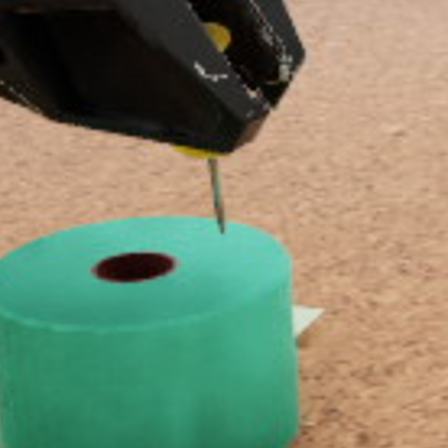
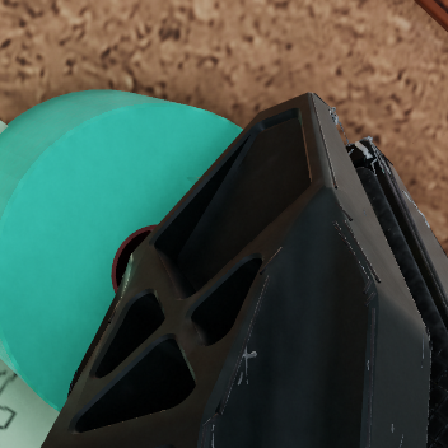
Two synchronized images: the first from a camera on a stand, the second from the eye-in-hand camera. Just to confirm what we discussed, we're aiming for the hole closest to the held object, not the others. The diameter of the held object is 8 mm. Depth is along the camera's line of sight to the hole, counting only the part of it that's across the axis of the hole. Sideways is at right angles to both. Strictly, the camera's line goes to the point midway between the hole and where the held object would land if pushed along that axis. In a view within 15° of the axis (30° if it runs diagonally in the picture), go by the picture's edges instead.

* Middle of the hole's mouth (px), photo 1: [134, 266]
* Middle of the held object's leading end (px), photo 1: [223, 234]
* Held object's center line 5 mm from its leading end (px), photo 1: [217, 194]
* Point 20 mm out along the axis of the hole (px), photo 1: [117, 90]
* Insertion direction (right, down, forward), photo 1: [0.09, 0.94, 0.33]
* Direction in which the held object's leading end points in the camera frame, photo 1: [0.14, 0.86, 0.49]
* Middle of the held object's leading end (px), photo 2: [186, 177]
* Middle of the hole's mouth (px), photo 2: [156, 271]
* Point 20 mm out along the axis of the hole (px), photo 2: [233, 313]
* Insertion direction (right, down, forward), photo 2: [-0.33, -0.09, 0.94]
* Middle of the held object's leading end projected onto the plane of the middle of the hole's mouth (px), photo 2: [174, 173]
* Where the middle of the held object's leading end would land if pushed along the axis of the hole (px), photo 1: [225, 264]
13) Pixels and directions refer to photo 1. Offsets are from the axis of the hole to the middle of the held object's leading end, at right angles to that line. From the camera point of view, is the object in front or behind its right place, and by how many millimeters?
In front, 1.7 mm
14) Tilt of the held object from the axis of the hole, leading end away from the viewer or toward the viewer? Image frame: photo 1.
Away
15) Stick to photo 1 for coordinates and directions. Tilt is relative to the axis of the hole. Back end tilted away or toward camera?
toward
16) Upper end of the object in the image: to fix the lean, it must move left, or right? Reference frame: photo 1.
right
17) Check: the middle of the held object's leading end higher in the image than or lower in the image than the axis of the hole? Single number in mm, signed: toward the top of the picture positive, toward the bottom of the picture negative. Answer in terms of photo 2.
+9.7
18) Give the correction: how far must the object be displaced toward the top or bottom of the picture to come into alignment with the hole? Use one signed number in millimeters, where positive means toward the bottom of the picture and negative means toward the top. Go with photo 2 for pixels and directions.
+9.7 mm
